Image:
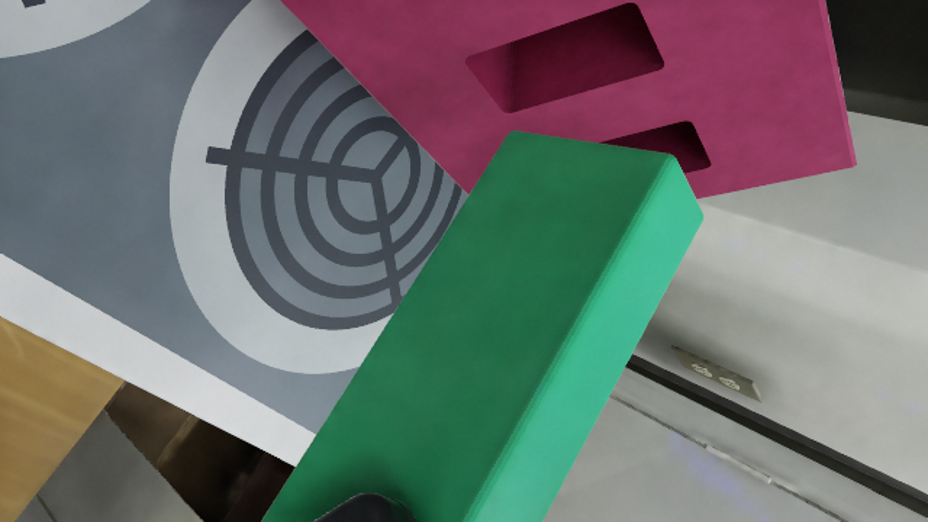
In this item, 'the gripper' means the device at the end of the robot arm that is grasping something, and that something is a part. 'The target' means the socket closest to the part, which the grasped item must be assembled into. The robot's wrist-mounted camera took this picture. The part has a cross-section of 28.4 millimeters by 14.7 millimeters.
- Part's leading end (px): (605, 169)
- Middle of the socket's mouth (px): (563, 63)
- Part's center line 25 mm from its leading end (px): (519, 314)
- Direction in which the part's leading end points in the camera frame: [0.51, -0.82, 0.26]
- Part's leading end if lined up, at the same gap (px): (560, 186)
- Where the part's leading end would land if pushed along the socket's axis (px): (604, 42)
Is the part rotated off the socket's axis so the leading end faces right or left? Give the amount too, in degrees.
27.2° right
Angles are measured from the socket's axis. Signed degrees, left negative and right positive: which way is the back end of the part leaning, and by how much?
-27.2°
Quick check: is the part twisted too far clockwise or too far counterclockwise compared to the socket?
counterclockwise
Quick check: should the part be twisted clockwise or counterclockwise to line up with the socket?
clockwise
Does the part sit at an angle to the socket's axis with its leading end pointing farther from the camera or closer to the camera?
Closer
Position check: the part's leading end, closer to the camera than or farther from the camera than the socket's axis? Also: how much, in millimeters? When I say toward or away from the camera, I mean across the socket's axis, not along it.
4.5 mm closer
